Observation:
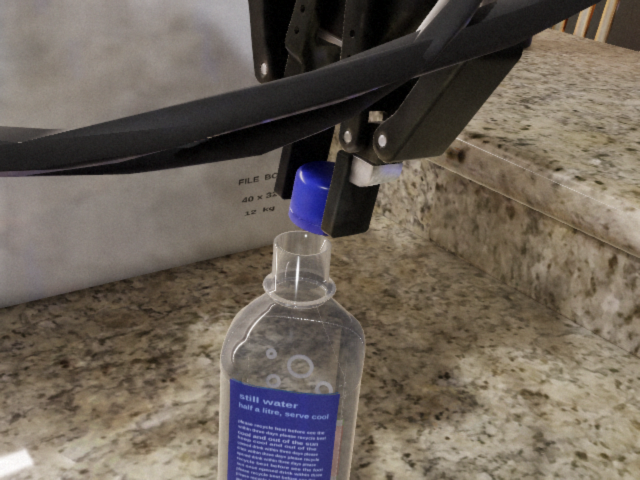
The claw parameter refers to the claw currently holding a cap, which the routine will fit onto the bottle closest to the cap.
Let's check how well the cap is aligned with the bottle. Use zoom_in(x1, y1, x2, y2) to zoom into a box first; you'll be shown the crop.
zoom_in(250, 150, 410, 310)
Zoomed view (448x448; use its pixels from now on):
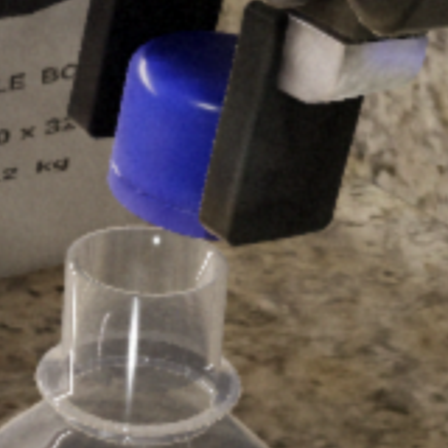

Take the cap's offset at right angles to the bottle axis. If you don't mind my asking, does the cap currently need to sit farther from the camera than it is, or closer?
closer

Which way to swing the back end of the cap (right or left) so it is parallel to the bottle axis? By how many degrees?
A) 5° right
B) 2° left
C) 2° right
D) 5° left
D

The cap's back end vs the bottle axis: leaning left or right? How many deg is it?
right, 5°

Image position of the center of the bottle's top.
(147, 261)

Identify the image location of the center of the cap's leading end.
(204, 193)

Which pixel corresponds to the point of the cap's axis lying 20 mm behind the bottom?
(227, 77)

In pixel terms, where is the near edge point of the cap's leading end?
(201, 240)

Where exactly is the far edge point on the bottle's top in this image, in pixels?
(151, 226)

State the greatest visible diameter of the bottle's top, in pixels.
163 px

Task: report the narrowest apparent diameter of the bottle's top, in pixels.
72 px

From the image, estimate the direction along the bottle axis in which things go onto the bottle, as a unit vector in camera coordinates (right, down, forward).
[-0.08, 0.90, 0.44]

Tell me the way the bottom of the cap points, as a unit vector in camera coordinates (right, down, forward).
[-0.17, 0.86, 0.47]

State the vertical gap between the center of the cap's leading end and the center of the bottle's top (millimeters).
9.2 mm

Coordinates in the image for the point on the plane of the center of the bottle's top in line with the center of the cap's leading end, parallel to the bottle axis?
(199, 246)

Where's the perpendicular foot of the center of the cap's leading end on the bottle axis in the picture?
(151, 207)
